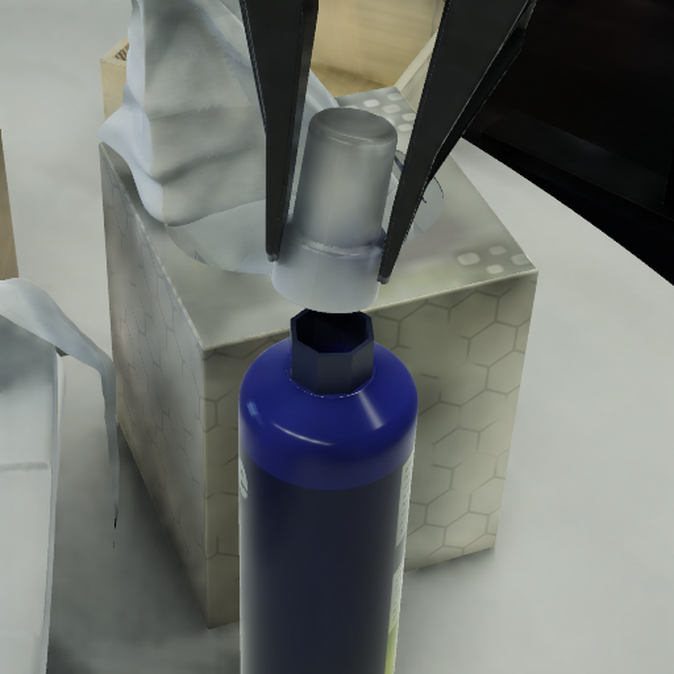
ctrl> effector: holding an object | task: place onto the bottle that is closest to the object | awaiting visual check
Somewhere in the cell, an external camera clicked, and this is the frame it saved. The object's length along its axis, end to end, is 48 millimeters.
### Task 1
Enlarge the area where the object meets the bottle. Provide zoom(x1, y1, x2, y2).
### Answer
zoom(140, 60, 530, 450)
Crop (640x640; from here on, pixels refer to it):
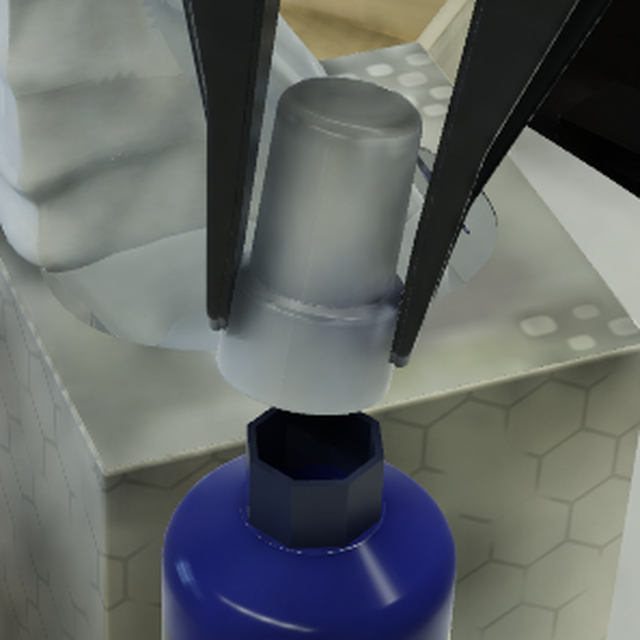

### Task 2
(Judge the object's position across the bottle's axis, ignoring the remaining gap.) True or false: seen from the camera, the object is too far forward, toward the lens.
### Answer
False

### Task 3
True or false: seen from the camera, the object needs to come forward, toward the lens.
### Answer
True

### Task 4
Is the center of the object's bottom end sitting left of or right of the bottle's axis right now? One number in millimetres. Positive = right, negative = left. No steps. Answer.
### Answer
-2.3

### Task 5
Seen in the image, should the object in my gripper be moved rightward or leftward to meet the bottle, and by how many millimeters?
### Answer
Rightward, 2.3 mm

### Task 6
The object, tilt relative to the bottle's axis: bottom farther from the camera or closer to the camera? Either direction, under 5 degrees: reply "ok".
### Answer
closer

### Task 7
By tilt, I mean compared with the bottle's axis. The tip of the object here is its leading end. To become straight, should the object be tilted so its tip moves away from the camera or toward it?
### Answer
It should be tilted so its tip moves away from the camera.

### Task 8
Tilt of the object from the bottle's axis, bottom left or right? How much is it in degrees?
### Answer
7 degrees left

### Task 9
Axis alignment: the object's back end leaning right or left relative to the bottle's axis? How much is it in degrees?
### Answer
7 degrees right
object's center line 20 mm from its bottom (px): (322, 262)
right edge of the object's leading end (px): (390, 384)
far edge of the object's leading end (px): (302, 331)
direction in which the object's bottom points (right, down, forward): [-0.16, 0.86, 0.49]
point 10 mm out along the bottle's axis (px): (316, 393)
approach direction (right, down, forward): [-0.03, 0.76, 0.65]
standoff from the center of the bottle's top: 10.5 mm
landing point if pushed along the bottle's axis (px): (301, 421)
